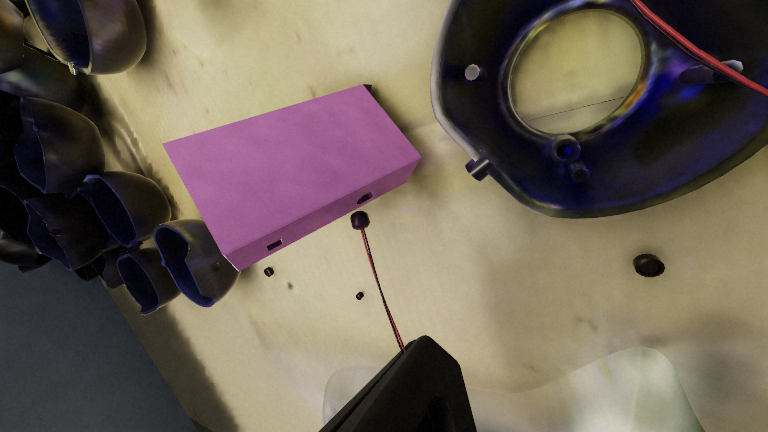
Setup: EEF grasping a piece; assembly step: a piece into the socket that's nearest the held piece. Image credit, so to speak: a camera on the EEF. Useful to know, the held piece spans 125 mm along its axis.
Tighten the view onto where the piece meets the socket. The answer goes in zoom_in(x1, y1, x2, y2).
zoom_in(320, 170, 450, 300)
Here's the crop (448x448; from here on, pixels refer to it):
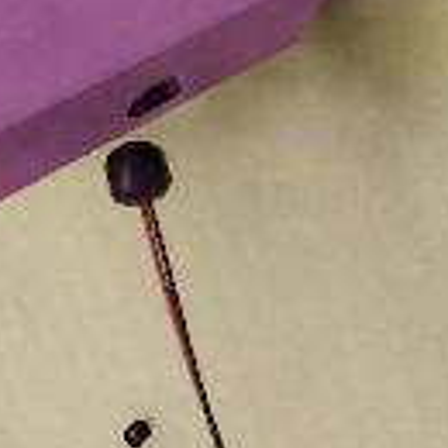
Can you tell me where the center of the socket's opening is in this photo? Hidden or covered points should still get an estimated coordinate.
(158, 95)
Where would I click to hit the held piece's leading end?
(132, 151)
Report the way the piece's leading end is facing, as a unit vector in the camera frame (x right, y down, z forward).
[-0.31, -0.86, 0.40]
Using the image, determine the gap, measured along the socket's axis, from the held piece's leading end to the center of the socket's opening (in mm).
3.7
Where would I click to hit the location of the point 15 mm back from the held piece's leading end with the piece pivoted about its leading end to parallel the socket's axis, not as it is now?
(217, 271)
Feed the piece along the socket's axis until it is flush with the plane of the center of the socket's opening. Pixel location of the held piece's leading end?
(112, 123)
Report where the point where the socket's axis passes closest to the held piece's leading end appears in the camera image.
(178, 122)
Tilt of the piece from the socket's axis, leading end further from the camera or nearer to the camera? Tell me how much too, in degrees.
11.7° further
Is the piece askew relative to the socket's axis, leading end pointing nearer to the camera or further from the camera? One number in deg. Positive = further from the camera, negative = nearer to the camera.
11.7
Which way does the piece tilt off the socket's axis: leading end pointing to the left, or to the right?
Right
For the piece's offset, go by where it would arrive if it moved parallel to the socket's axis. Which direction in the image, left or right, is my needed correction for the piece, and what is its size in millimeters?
Right, 5.5 mm
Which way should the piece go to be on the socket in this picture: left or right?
right
